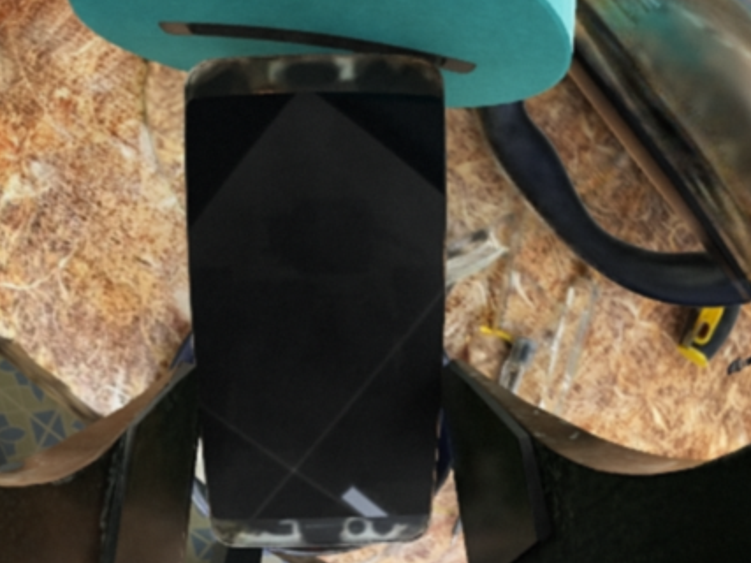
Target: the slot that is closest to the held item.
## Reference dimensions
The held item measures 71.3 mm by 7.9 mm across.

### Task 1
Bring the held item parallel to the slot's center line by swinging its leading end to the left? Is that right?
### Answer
no

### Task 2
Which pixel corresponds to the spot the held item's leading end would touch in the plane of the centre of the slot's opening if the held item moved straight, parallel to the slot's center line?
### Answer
(316, 41)

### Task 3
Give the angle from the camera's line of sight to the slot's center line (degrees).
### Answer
69°

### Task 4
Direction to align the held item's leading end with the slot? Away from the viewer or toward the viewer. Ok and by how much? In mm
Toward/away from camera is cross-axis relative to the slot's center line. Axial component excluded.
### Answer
toward, 1 mm

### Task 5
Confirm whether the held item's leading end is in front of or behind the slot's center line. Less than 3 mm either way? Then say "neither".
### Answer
neither

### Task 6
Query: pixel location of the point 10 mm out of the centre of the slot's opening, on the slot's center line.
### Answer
(310, 71)

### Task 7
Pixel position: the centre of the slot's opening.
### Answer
(316, 39)

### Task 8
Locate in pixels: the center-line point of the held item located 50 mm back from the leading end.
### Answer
(316, 230)

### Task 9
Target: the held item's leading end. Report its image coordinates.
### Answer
(314, 56)

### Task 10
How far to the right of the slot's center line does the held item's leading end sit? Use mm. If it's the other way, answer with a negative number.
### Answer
0

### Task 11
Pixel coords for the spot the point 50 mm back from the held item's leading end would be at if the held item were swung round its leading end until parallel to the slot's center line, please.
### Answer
(286, 228)

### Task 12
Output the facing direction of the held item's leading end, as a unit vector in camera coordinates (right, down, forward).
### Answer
[-0.02, -0.96, -0.28]
